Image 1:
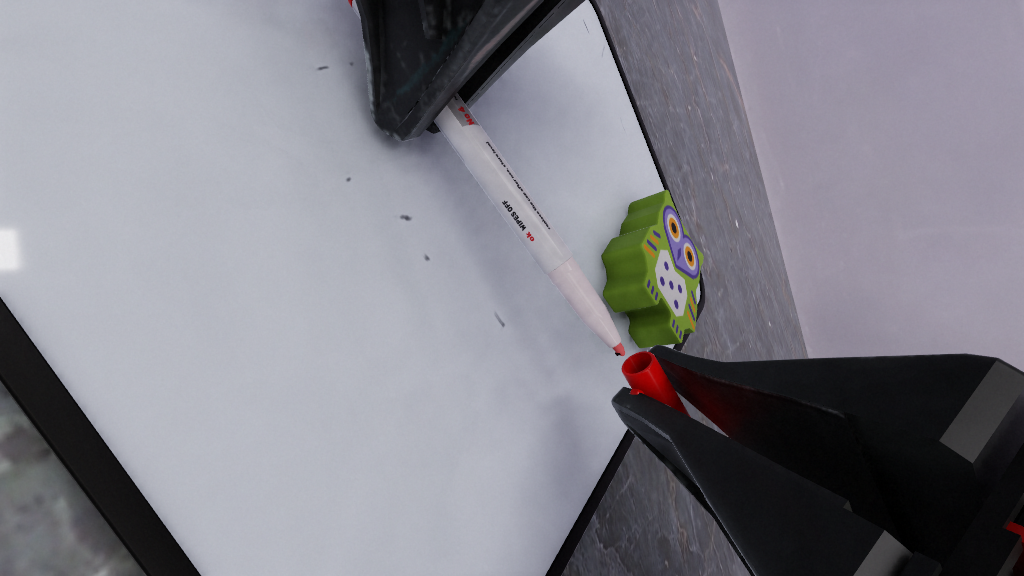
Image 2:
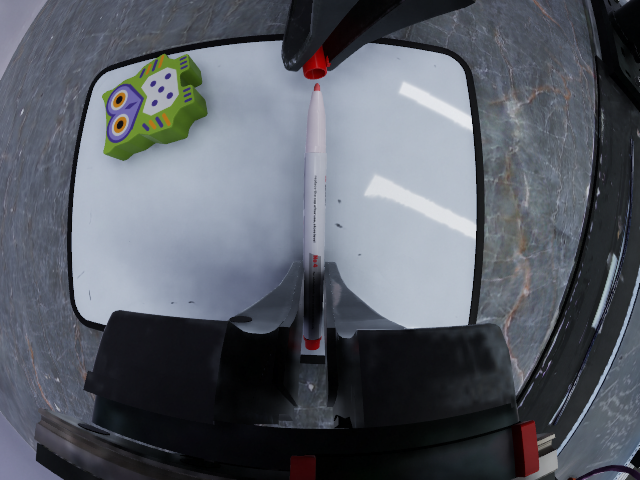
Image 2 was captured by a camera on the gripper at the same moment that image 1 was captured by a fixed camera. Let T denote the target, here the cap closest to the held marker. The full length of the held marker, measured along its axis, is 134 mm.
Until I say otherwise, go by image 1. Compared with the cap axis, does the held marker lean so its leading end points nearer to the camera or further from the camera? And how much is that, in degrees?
Nearer, 16 degrees

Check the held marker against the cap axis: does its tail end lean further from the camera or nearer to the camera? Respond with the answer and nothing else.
Further

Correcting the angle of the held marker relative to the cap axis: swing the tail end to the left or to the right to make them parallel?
Right

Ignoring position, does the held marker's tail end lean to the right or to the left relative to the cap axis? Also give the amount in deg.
Left, 5 degrees

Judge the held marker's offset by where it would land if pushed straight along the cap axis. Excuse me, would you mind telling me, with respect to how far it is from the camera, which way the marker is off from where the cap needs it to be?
Too far from the camera

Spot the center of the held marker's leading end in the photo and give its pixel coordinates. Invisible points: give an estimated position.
[623, 355]

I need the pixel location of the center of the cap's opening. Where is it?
[637, 363]

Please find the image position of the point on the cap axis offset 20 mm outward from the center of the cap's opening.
[605, 310]

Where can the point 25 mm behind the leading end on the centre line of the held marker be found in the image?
[574, 286]

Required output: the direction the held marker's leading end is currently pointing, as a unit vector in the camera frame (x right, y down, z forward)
[0.59, 0.81, 0.04]

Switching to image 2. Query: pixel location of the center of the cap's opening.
[315, 73]

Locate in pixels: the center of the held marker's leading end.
[317, 83]

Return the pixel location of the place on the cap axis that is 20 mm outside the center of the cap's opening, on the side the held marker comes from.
[322, 112]

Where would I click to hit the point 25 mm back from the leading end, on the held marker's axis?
[316, 136]

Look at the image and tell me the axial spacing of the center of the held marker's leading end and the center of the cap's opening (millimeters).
3.6 mm

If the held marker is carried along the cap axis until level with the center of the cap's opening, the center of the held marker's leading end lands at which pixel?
[316, 76]

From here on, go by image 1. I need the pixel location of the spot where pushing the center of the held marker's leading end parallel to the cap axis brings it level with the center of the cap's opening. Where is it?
[628, 364]
